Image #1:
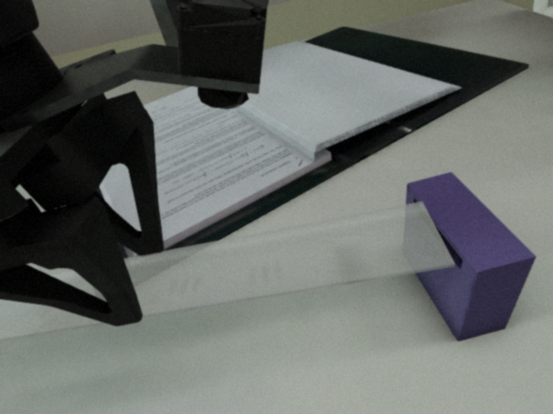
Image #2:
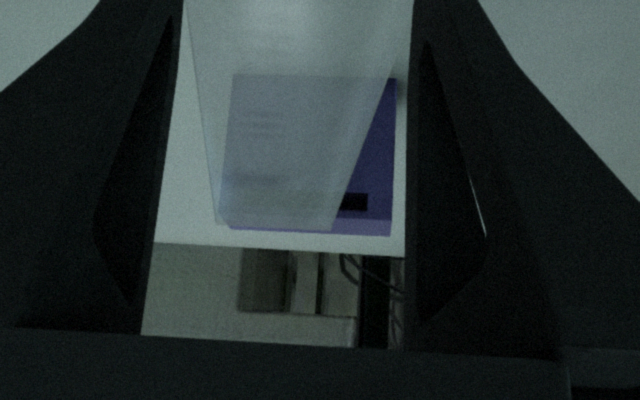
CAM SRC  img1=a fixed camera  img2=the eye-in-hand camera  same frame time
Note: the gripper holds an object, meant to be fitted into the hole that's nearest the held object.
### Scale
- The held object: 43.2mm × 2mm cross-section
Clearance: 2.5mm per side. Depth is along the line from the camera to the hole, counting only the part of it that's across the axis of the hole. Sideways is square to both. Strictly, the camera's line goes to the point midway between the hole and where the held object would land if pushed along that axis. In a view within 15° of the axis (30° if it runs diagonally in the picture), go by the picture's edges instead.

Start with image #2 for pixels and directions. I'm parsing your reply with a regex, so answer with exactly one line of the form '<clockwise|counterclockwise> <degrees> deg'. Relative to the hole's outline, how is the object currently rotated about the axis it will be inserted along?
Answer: counterclockwise 2 deg

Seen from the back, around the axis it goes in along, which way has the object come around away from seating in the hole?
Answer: Counterclockwise

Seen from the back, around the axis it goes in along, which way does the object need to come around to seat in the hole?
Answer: Clockwise

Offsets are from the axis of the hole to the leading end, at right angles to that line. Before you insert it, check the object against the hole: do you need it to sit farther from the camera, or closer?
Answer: Farther

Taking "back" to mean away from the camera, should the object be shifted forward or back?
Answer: back

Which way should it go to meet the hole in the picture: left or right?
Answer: Right

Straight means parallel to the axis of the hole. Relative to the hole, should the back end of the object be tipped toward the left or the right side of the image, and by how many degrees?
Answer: Toward the left side, 10 degrees

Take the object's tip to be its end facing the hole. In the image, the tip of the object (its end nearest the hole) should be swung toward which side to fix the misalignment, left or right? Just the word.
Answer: right
